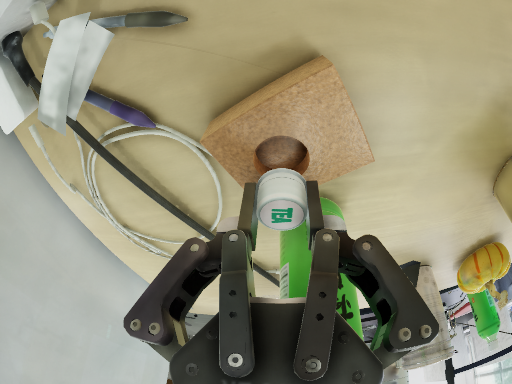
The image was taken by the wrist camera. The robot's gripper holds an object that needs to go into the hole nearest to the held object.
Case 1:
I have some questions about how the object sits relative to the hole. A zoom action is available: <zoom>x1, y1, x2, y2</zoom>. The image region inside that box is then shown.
<zoom>210, 100, 330, 220</zoom>
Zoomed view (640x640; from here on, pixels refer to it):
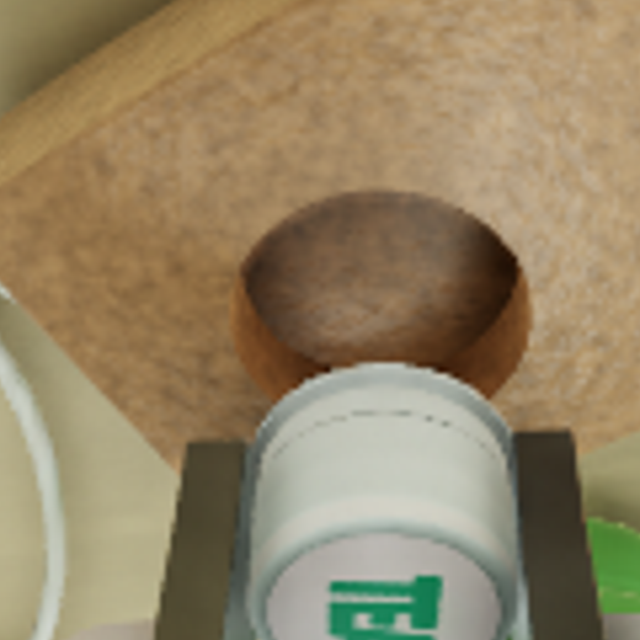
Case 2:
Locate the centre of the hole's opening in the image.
(381, 322)
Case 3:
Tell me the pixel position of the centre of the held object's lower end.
(384, 471)
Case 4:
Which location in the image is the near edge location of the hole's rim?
(377, 189)
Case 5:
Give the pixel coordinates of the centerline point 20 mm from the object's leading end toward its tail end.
(384, 592)
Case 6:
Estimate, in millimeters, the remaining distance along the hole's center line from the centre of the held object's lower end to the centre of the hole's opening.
16 mm
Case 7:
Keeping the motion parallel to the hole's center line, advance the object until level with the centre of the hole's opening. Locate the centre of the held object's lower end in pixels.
(382, 389)
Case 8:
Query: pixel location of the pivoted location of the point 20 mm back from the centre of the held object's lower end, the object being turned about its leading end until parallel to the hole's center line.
(385, 595)
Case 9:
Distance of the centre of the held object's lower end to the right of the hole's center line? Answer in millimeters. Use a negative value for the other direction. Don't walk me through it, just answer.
0
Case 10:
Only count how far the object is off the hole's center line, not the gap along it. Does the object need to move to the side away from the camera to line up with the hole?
No
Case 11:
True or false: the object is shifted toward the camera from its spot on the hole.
False
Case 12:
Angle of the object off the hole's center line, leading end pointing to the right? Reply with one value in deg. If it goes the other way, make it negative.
0
